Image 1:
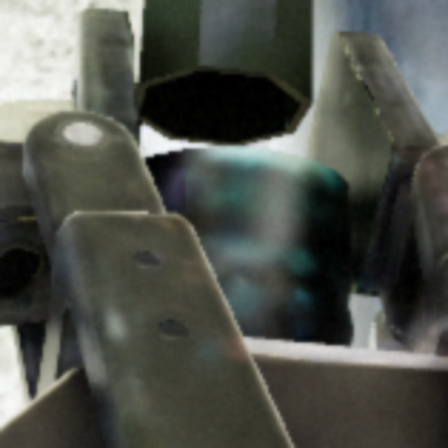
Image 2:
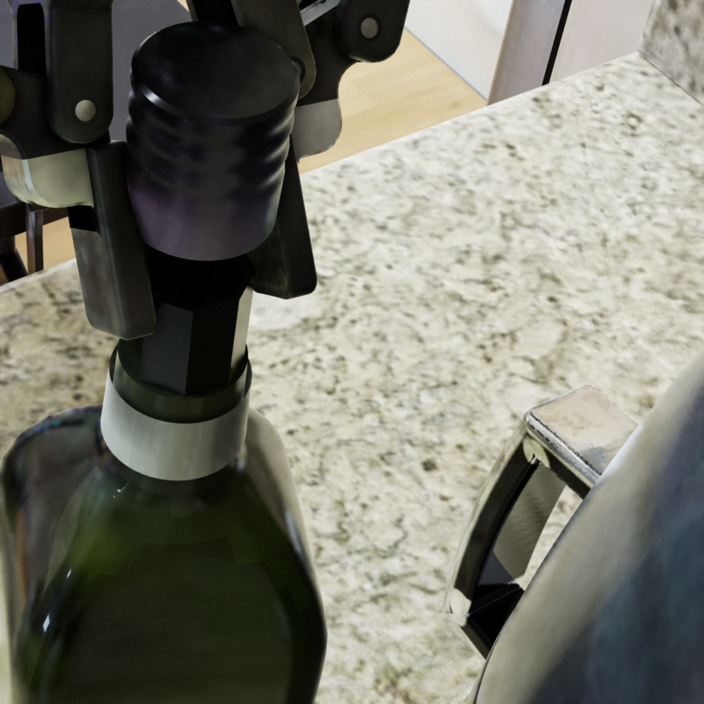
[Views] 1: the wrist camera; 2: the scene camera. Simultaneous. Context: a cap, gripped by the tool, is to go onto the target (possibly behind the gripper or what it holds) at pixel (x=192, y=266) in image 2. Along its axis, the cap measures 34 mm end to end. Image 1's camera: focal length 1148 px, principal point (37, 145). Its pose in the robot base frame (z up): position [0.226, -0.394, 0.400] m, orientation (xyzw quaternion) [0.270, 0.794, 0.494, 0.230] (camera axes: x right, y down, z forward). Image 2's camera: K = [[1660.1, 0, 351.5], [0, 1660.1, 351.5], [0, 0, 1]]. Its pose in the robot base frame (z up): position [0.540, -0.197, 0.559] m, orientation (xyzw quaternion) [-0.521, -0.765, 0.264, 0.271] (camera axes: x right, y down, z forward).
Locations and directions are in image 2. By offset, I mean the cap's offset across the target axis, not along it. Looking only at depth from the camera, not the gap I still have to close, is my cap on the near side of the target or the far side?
It's on the far side.

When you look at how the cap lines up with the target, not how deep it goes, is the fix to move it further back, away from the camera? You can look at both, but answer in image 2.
No

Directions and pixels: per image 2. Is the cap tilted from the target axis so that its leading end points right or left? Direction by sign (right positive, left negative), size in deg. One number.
-1
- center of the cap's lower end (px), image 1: (229, 192)
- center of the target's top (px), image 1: (219, 109)
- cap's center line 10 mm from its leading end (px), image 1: (228, 264)
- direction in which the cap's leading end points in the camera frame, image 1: [0.08, -0.92, 0.39]
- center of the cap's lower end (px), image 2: (198, 206)
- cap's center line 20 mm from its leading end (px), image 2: (208, 127)
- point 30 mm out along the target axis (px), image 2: (203, 150)
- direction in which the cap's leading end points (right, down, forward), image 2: [-0.16, 0.68, 0.71]
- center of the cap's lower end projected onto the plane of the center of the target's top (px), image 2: (193, 256)
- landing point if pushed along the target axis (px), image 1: (232, 102)
